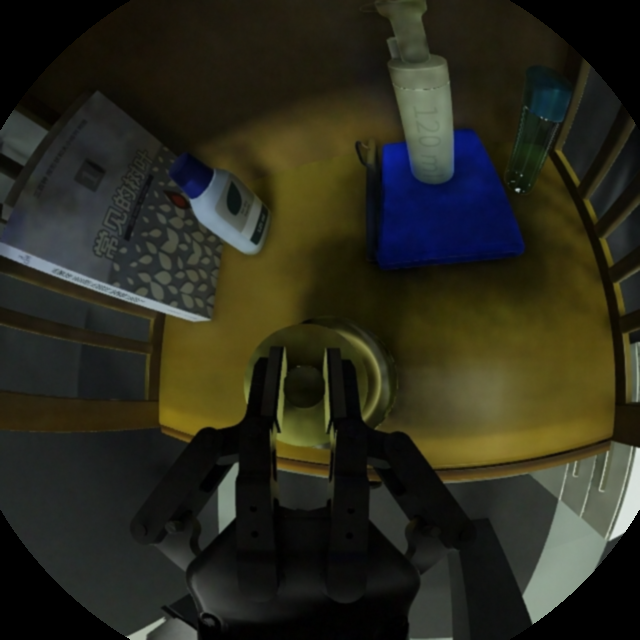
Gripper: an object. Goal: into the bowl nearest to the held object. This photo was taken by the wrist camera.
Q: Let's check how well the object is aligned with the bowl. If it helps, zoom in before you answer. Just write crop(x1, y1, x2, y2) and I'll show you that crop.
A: crop(150, 240, 420, 510)
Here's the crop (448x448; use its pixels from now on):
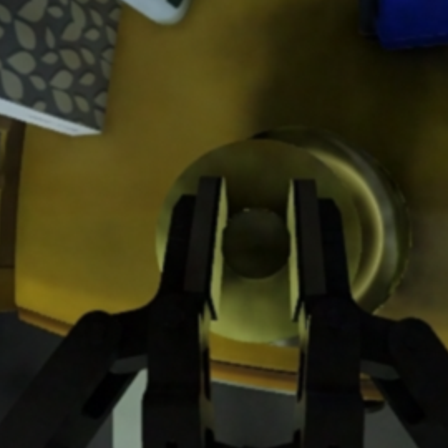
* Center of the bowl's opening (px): [285, 237]
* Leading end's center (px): [258, 241]
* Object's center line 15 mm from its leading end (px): [257, 242]
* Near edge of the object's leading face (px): [361, 233]
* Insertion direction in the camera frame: [0.35, 0.21, 0.91]
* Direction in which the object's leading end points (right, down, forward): [-0.03, 0.23, 0.97]
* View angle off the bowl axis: 20°
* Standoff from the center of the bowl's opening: 18.2 mm
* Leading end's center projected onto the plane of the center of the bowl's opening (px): [276, 240]
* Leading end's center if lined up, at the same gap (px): [267, 238]
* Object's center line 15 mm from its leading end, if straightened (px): [239, 242]
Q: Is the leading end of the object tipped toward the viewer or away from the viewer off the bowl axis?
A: Away
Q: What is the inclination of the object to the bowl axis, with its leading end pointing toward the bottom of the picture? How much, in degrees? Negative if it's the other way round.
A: -1
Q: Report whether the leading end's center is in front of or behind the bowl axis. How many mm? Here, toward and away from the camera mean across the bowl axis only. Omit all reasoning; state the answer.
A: 3.7 mm behind
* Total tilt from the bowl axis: 22°
